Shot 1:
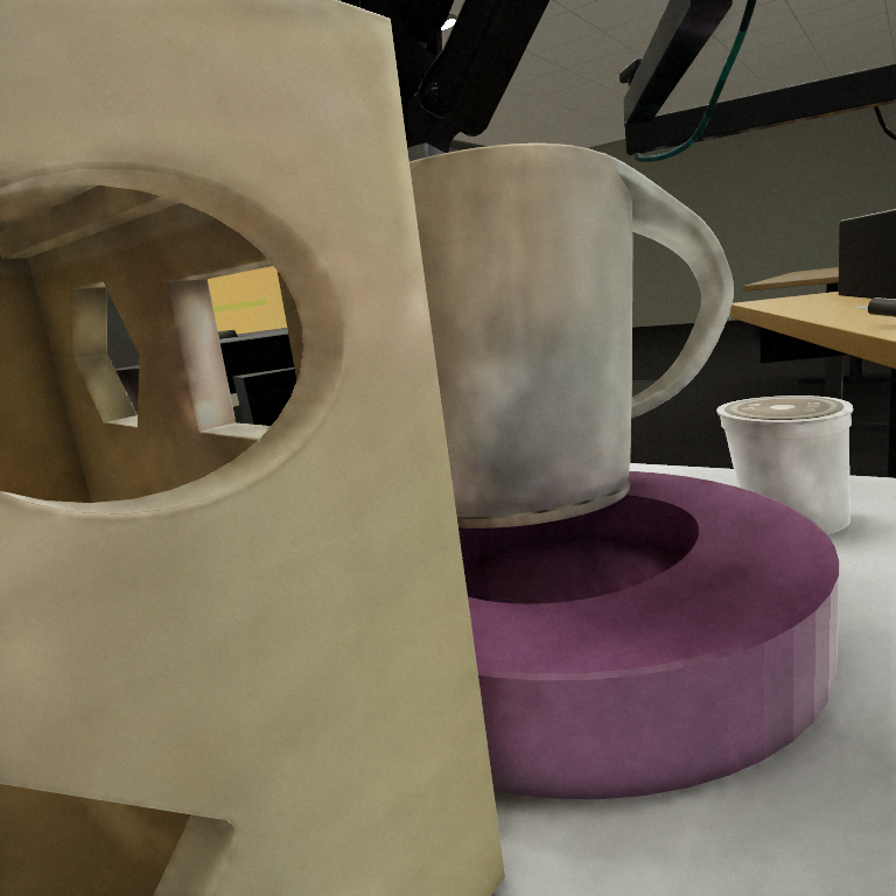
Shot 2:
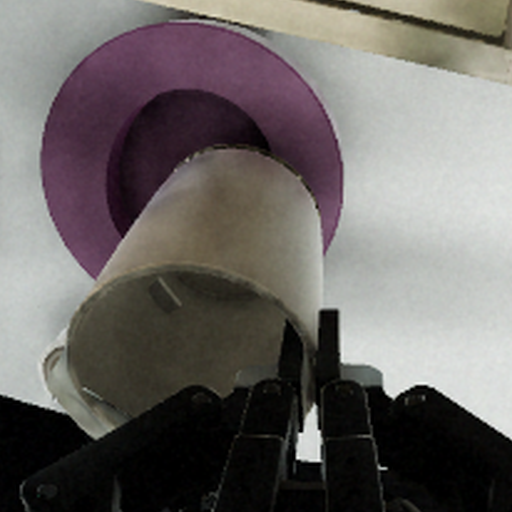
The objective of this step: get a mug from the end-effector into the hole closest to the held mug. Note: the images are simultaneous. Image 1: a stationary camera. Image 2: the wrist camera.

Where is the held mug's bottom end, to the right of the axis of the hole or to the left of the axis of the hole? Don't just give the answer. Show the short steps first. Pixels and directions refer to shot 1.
Leading end at (514, 496), hole at (560, 537)
Gap along the axis ≈ 5.6 mm
Pushed straight in, it lands at (516, 511)
Its miss has a component of 41.3 px left
Scale that way ≈ 3.11 px/mm
Offset = 41.3 / 3.11 = 13.3 mm
Answer: left
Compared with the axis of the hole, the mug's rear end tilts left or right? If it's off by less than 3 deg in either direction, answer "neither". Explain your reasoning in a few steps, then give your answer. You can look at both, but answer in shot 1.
Leading end at (514, 496)
50 mm back along its center line: (505, 349)
If it were straight, that would be at (500, 350)
The difference has a component of 4.8 px right
At about 3.05 px/mm, that's 4.8 / 3.05 = 1.6 mm
Its rear end leans asin(1.6 / 50) = 2° that way, so its leading end points left
Answer: neither
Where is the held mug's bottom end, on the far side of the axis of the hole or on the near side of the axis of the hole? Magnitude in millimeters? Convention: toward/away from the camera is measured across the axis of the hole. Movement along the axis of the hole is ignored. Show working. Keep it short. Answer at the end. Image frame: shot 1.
Shot 1: leading end at (514, 496), hole at (560, 537)
Shot 2: leading end at (231, 229), hole at (183, 182)
Let g be the gap along the axis, d the offset away from shot 1's camera, and s the offset to the right in shot 1
s ≈ -13.3 mm
In shot 1 it looks 15.1 mm out along the axis: 0.93 g + 0.37 d + 0.01 s = 15.1
In shot 2 it looks 30.1 mm across the axis (right is positive): 0.9 d - 0.45 s = 30.1
Solving: g = 5.7 mm, d = 26.8 mm
Answer: 26.8 mm to the far side
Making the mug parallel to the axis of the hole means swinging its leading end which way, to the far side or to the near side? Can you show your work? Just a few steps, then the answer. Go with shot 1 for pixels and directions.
If it were straight, the mug would be seen about 72° from end-on
It's seen about 77° from end-on
Its rear end leans 77 - 72 = 5° to the far side, so its leading end points to the near side
Answer: far side
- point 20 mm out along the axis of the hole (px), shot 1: (555, 474)
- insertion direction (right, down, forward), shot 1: [0.12, 0.97, 0.23]
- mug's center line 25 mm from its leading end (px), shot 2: (221, 256)
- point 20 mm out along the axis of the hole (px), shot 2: (172, 195)
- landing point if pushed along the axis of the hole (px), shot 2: (233, 225)
